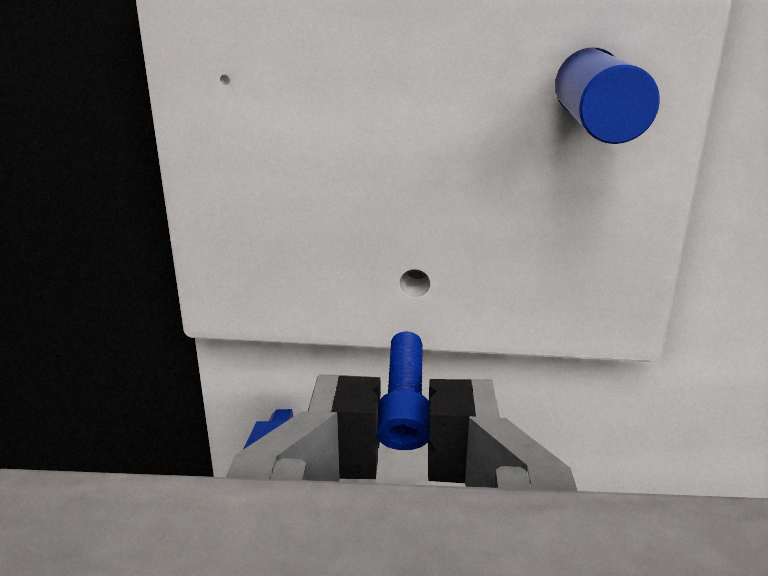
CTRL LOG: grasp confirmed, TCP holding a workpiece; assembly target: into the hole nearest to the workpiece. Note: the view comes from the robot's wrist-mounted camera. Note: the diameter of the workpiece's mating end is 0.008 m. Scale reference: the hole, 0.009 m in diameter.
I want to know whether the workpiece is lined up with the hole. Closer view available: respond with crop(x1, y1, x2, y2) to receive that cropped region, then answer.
crop(280, 230, 520, 470)
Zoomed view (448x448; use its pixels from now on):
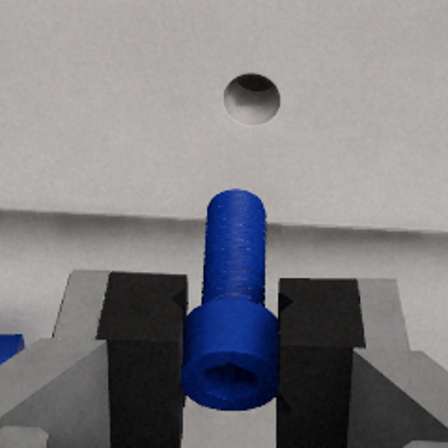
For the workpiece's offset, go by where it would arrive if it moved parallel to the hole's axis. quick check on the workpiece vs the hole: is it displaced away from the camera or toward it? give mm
away from the camera, 1.7 mm
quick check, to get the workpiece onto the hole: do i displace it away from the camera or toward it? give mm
toward the camera, 1.7 mm
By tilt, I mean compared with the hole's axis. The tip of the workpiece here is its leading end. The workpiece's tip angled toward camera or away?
toward
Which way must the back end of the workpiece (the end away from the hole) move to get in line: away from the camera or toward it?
Toward it
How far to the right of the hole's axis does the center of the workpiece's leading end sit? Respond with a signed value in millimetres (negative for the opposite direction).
0.4
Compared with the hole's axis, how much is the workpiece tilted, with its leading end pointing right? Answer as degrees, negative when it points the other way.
-5
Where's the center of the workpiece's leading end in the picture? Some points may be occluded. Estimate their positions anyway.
(236, 209)
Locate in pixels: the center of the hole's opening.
(251, 100)
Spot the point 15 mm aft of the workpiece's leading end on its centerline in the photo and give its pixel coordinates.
(233, 296)
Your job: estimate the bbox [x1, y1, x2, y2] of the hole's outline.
[224, 74, 279, 125]
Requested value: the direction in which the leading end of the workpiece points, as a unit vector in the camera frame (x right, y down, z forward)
[0.05, -0.67, 0.74]
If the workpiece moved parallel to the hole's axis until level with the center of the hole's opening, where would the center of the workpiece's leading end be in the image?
(252, 109)
